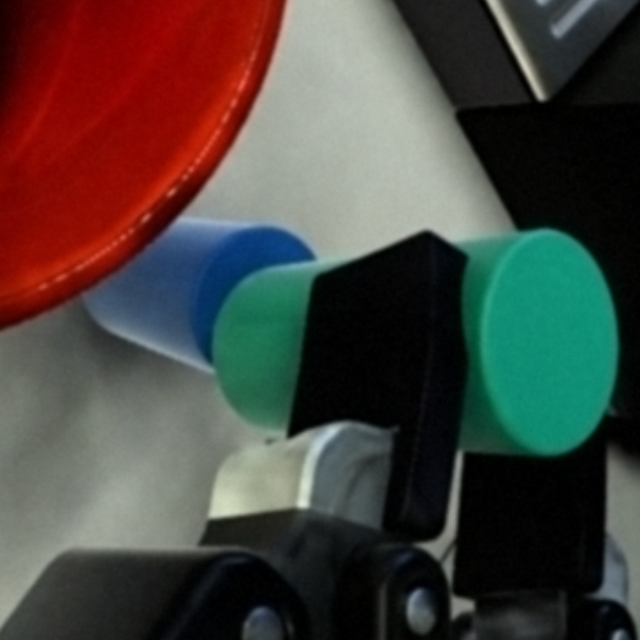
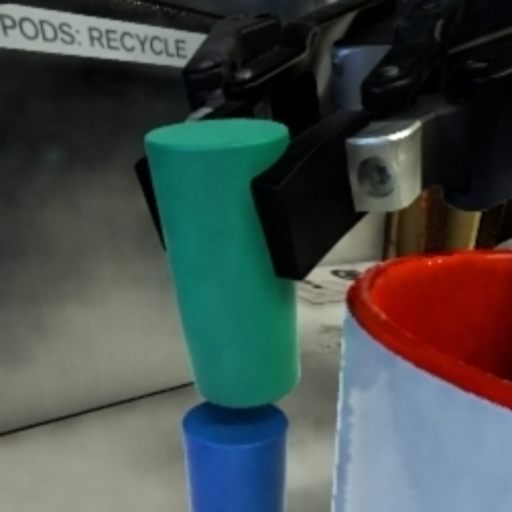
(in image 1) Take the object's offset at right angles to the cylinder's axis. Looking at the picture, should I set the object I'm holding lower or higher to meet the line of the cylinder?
higher

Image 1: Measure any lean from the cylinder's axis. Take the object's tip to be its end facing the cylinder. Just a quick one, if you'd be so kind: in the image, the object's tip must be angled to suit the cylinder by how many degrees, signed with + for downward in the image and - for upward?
-10°

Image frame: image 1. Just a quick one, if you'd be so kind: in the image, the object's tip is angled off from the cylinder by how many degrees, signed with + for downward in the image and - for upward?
+10°

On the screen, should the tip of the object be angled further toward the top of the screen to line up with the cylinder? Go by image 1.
Yes
